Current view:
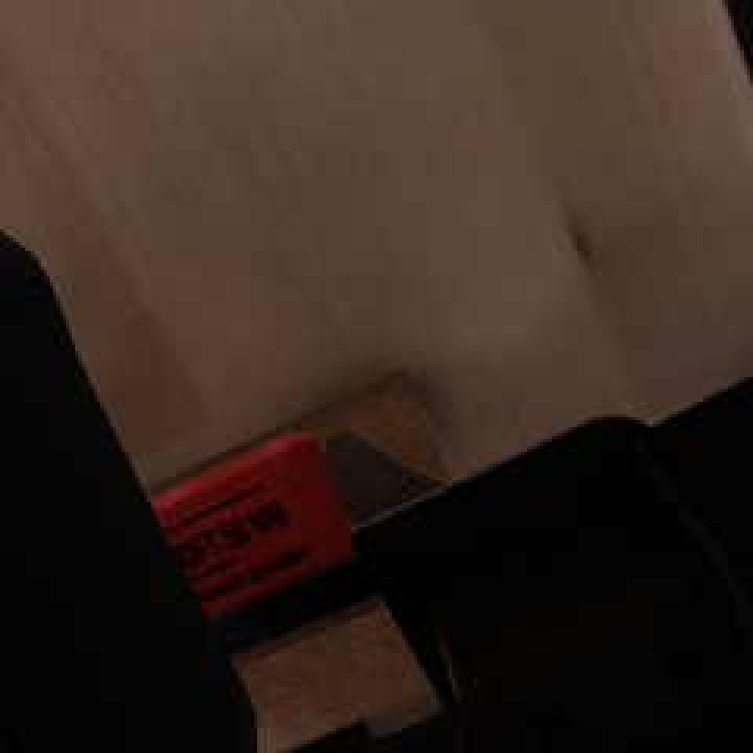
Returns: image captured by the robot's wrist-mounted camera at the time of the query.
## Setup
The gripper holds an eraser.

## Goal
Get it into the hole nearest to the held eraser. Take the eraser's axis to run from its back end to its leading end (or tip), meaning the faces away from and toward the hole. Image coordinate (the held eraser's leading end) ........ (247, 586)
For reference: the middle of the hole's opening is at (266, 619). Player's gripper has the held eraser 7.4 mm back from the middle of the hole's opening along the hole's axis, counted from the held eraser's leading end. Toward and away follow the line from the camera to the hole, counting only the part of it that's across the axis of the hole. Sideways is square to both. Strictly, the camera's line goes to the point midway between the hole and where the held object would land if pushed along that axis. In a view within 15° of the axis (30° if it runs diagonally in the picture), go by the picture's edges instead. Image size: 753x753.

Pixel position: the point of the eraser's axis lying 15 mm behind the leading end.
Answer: (202, 514)
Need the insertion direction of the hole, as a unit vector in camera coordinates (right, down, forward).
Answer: [0.43, 0.80, 0.41]
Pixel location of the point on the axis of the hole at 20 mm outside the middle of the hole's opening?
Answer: (209, 529)
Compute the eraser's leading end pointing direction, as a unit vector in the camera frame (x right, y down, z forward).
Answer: [0.45, 0.83, 0.33]
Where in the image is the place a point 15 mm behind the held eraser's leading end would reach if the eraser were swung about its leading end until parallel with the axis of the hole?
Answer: (204, 517)
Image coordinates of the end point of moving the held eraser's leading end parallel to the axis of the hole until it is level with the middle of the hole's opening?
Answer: (267, 618)
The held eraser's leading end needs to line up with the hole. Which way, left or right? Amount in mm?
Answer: 0.3 mm left
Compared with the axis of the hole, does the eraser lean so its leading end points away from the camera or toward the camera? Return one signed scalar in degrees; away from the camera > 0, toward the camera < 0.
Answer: -5
